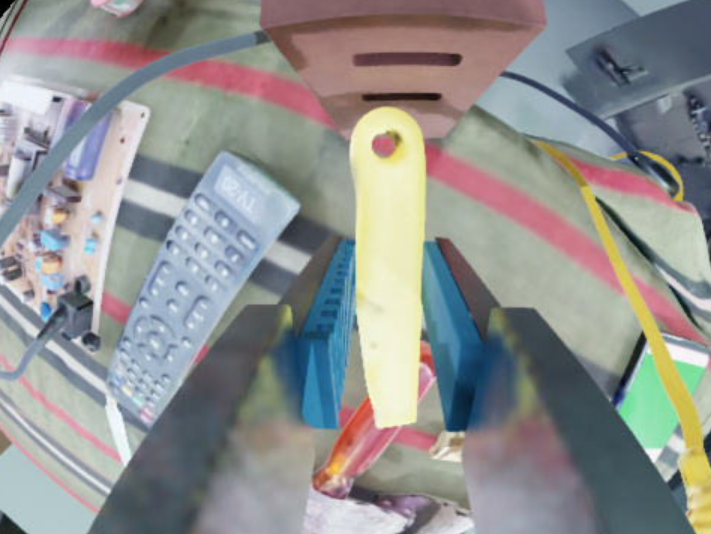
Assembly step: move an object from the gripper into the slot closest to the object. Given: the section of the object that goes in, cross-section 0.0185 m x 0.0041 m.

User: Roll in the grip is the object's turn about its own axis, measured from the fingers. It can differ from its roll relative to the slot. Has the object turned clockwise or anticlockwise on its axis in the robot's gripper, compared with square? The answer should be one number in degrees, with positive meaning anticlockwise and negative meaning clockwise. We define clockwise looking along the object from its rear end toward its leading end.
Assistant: -21
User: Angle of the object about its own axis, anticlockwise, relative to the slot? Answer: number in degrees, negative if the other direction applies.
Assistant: -22
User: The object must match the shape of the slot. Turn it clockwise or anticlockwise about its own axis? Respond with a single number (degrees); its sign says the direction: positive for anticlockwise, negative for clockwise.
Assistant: 22
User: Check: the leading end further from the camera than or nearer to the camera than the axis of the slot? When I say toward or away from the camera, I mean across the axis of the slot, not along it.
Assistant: nearer
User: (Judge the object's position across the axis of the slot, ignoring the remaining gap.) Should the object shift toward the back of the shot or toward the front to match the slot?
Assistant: Toward the back
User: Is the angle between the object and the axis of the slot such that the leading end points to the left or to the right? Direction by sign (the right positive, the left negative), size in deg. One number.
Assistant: 1
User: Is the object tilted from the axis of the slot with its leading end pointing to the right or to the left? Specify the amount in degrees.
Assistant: 1° right
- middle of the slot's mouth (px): (402, 96)
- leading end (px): (388, 107)
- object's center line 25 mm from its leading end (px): (389, 206)
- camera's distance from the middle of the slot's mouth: 9.8 cm
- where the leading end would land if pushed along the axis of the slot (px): (387, 87)
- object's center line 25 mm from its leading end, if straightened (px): (391, 206)
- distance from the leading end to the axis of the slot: 8.8 mm
